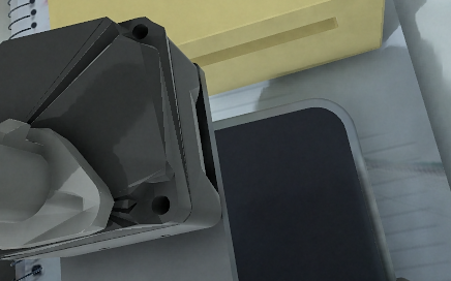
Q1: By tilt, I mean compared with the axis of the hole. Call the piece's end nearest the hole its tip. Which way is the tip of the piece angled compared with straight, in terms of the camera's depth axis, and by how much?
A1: Toward the camera, 4°

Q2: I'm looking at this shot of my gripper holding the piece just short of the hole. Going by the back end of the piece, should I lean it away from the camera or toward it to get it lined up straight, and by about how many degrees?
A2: Toward the camera, 4°

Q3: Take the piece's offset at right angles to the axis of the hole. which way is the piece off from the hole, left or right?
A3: left

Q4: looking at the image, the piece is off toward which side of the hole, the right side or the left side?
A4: the left side

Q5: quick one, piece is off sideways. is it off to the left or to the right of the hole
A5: to the left
